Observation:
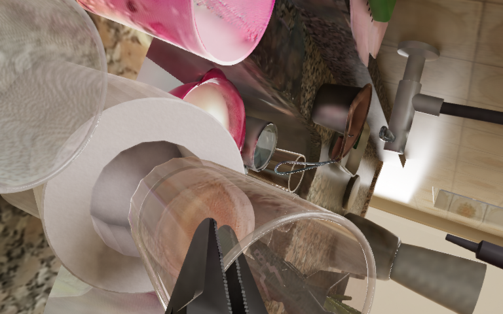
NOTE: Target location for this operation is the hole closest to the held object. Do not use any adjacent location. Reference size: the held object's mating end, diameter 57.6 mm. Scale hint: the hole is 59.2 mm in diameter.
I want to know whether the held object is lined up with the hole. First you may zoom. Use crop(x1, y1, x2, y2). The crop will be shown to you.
crop(70, 34, 350, 314)
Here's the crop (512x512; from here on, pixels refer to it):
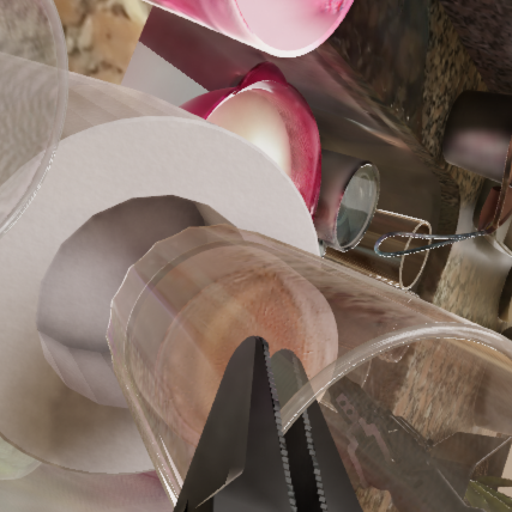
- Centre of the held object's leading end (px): (203, 317)
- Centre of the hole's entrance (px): (153, 304)
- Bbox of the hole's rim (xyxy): [35, 196, 258, 408]
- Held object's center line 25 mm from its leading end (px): (243, 355)
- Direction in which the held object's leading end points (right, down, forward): [-0.48, -0.26, 0.84]
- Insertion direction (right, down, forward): [-0.47, -0.27, 0.84]
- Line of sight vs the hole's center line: 27.1°
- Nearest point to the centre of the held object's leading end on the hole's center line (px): (170, 323)
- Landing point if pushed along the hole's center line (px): (186, 299)
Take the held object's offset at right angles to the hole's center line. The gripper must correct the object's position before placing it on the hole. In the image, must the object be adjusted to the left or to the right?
To the left
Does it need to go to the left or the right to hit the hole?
left
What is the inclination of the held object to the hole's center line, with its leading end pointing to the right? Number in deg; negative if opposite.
-0.7
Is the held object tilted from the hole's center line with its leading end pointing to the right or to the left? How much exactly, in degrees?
0.7° left
